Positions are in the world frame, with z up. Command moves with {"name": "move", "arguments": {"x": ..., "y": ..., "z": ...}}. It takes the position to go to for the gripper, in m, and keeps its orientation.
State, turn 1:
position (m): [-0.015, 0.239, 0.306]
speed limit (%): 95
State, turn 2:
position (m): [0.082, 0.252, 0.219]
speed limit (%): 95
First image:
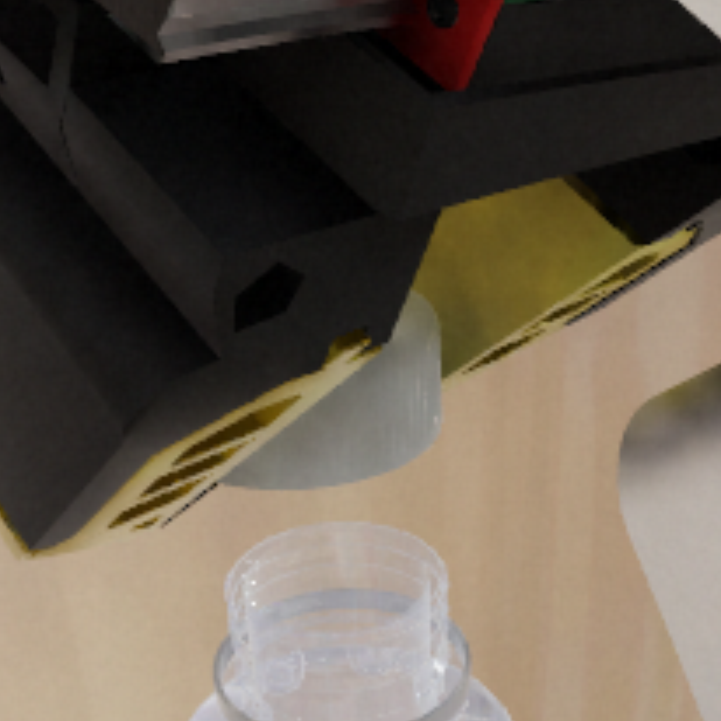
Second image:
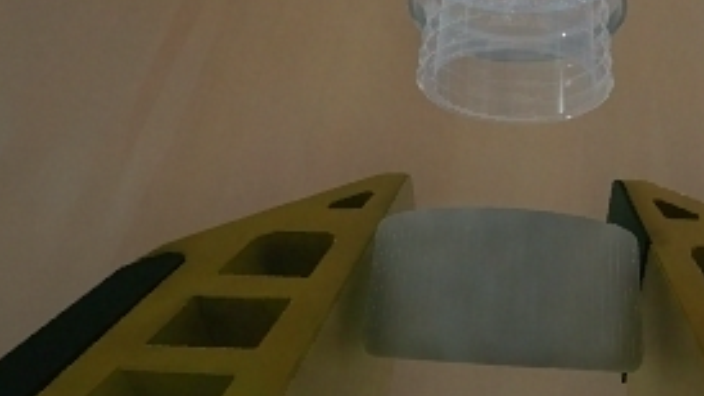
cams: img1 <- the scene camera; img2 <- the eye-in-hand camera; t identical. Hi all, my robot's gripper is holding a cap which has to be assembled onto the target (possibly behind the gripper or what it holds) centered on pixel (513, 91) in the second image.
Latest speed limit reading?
95%
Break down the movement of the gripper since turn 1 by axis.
[0.097, 0.013, -0.087]
